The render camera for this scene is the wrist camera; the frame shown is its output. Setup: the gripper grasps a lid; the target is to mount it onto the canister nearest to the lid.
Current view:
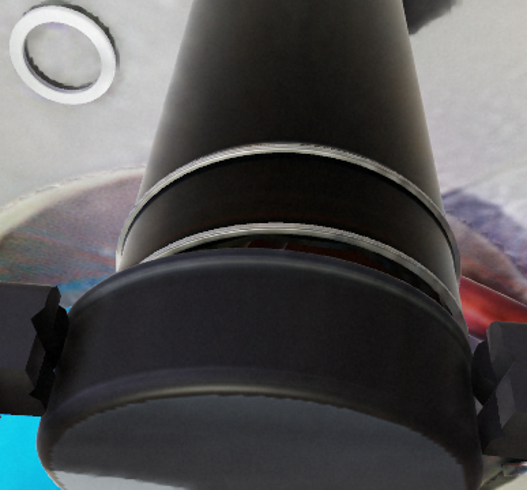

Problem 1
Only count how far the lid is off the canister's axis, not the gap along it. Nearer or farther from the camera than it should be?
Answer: nearer

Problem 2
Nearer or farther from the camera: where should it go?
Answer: farther

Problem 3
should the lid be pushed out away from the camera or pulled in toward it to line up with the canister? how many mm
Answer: pushed out away from the camera, 6.3 mm

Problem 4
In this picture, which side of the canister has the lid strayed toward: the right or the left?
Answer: It has strayed toward the left.

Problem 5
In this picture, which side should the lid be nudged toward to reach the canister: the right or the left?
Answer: It should be nudged toward the right.

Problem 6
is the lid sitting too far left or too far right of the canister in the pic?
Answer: too far left

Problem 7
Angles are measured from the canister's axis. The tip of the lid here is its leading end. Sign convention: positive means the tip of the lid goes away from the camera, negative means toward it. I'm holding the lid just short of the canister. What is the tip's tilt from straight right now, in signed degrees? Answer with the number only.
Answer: -7

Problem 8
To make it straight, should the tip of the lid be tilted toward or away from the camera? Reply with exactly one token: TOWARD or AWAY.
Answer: AWAY

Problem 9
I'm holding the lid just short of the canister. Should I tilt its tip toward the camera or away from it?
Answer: Away from the camera.
